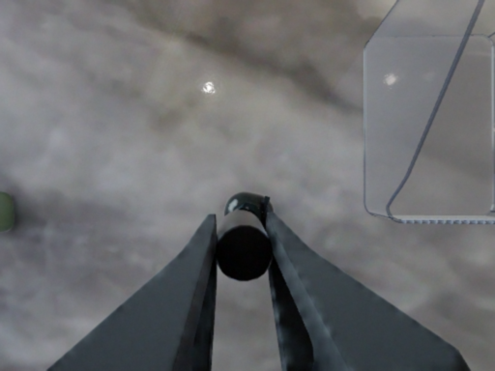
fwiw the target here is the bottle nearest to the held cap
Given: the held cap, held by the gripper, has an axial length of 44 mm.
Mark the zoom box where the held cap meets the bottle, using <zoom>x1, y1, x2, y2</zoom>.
<zoom>210, 190, 310, 290</zoom>
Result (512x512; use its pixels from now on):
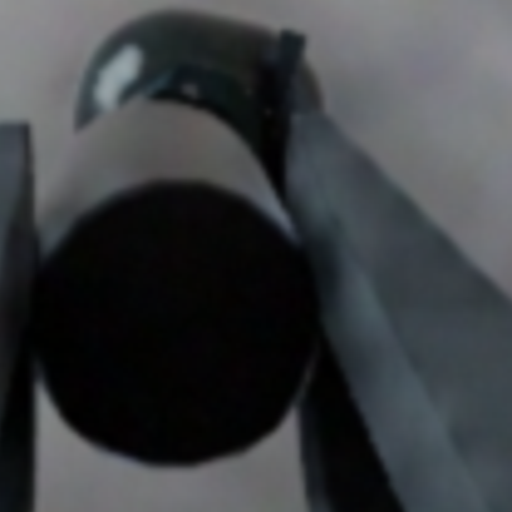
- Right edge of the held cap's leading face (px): (269, 212)
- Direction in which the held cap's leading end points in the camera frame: [-0.05, -0.01, 1.00]
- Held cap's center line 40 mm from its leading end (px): (173, 313)
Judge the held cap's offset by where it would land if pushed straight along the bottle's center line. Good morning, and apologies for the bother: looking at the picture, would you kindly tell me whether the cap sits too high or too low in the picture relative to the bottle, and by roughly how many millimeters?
Too low, by 3 mm
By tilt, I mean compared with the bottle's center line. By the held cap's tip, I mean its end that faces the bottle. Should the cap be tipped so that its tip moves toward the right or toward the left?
Its tip should move toward the right.
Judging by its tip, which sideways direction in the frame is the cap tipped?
Left
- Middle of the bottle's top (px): (173, 175)
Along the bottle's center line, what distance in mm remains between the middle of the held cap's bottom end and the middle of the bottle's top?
Can't tell exactly when looking along the axis: about 0 to 12 mm. A side view would help.
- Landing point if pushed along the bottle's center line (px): (158, 207)
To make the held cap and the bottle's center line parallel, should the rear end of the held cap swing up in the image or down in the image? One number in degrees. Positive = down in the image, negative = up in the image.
-1
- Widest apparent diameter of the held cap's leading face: 230 px
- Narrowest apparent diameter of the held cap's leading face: 223 px
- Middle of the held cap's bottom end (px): (155, 213)
